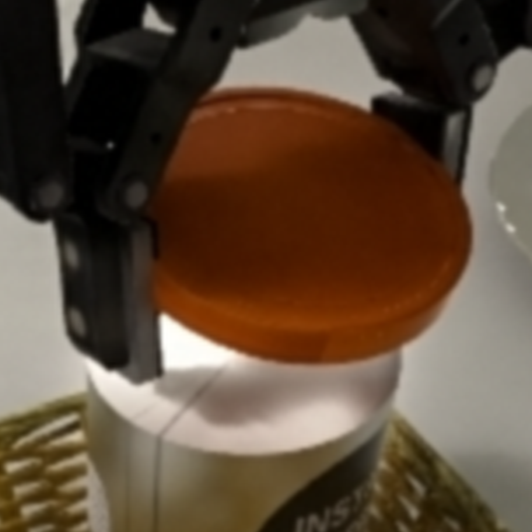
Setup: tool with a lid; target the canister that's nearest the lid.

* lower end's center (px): (280, 235)
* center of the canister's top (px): (241, 348)
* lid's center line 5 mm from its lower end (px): (286, 216)
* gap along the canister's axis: 29 mm
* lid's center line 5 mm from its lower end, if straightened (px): (282, 214)
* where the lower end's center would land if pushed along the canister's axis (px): (267, 345)

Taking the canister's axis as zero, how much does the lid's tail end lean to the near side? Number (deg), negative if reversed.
7

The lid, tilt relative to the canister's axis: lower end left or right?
left

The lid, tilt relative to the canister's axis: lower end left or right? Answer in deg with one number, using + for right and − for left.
-10

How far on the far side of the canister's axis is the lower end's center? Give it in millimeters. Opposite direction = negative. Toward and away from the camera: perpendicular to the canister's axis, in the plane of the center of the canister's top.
2

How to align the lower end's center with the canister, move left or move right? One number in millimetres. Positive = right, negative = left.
-6

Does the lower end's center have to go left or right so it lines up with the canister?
left
